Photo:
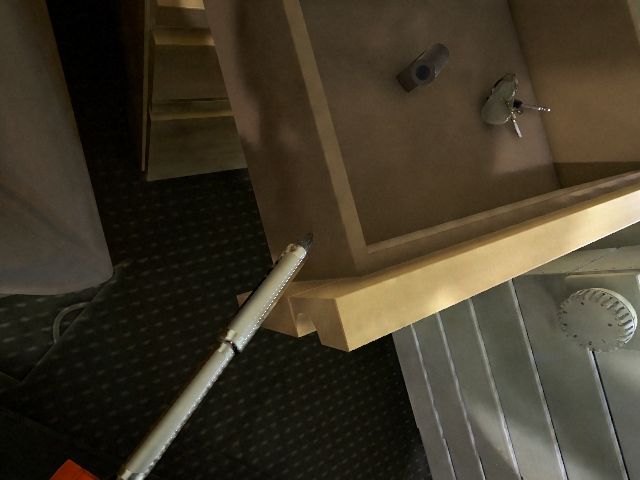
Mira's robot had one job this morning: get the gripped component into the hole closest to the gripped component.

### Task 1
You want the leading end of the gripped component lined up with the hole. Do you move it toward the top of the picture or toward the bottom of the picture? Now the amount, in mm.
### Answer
Up, 9.2 mm
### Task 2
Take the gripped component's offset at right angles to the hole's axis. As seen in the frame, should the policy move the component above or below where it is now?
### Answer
Above
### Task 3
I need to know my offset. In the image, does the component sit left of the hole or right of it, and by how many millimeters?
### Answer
Right of it, 4.9 mm
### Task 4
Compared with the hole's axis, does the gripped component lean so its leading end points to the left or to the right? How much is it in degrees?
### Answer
Left, 3°
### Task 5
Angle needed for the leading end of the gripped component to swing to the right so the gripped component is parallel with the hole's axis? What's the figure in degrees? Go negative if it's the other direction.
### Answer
3
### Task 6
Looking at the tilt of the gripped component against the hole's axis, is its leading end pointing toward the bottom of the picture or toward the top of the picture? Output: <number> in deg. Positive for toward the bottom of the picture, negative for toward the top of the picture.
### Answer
3
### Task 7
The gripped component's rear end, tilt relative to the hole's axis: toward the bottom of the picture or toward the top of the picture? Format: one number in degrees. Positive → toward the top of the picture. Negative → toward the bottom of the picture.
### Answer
3
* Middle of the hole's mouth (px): [422, 72]
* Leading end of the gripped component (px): [312, 233]
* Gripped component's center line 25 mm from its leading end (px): [282, 272]
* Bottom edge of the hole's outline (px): [421, 80]
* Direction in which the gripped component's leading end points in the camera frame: [0.44, -0.62, 0.65]
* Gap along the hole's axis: 160.5 mm
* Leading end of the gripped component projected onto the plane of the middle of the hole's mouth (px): [426, 87]
